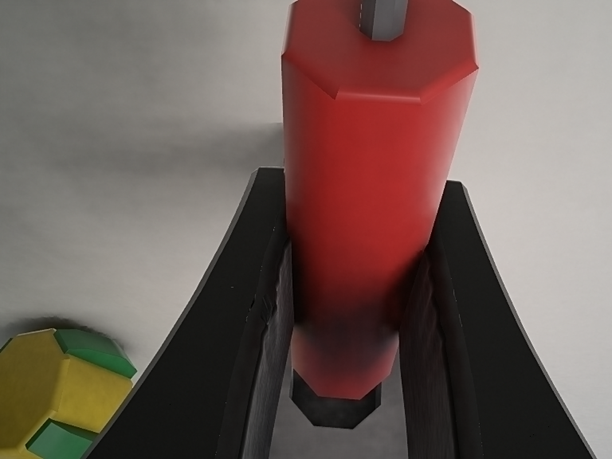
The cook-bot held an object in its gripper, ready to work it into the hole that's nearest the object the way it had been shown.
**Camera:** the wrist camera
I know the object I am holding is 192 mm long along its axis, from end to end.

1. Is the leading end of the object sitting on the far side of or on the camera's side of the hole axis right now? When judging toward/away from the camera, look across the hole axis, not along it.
Camera's side
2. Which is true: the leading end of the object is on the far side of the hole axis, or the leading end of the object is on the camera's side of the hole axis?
Camera's side
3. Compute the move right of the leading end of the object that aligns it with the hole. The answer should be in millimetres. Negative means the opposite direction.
-0.4
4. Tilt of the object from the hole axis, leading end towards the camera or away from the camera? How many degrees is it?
0 degrees
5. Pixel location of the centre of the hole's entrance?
(335, 382)
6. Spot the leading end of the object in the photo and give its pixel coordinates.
(341, 353)
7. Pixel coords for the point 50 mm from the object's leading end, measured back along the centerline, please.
(361, 187)
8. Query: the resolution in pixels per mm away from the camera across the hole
4.4
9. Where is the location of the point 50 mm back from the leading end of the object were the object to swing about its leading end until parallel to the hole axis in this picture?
(362, 189)
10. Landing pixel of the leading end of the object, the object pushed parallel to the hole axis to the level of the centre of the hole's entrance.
(336, 396)
